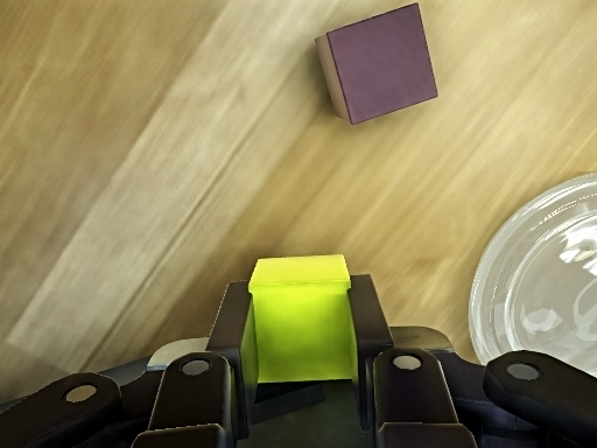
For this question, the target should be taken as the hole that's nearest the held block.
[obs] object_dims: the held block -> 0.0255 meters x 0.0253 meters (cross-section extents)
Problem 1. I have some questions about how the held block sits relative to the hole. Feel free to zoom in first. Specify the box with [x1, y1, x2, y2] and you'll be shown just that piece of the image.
[130, 128, 450, 448]
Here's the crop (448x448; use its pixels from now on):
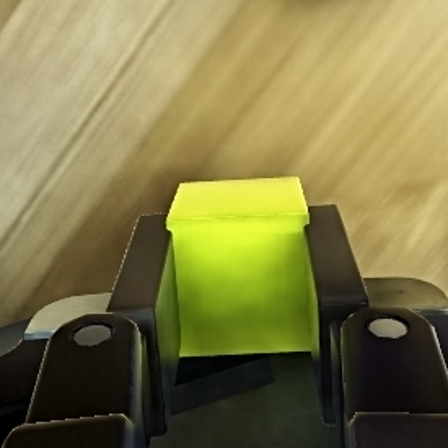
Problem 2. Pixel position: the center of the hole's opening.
[194, 357]
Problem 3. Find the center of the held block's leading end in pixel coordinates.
[245, 323]
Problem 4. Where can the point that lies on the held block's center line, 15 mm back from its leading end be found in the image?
[241, 252]
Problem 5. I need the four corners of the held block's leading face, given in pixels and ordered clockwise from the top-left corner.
[188, 299], [304, 293], [314, 352], [176, 358]
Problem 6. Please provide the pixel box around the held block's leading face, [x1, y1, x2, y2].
[176, 293, 314, 358]
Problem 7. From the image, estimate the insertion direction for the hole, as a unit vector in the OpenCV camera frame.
[0.30, 0.90, 0.31]
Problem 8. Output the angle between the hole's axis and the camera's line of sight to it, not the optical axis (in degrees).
56.6
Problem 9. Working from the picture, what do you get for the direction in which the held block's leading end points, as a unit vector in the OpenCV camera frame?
[0.06, 0.98, 0.19]
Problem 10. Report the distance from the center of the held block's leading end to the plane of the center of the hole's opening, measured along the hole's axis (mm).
4.6
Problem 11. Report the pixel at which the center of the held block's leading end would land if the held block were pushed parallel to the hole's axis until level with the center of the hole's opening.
[252, 342]
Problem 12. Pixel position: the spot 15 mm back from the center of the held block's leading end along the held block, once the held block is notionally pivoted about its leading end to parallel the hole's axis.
[223, 259]
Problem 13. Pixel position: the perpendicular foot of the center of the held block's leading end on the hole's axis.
[186, 339]
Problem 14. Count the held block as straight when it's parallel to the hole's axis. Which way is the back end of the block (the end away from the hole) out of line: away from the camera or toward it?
Away from the camera
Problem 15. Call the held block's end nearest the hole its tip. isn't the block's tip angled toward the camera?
yes
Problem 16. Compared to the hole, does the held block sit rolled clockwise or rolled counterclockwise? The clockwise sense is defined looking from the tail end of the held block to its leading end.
Clockwise
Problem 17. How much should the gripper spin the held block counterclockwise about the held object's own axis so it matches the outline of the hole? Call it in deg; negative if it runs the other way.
4.9
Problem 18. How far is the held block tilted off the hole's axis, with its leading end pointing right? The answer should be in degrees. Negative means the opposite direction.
-15.2
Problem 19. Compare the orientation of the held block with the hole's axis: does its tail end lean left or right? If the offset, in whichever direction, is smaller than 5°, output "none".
Right
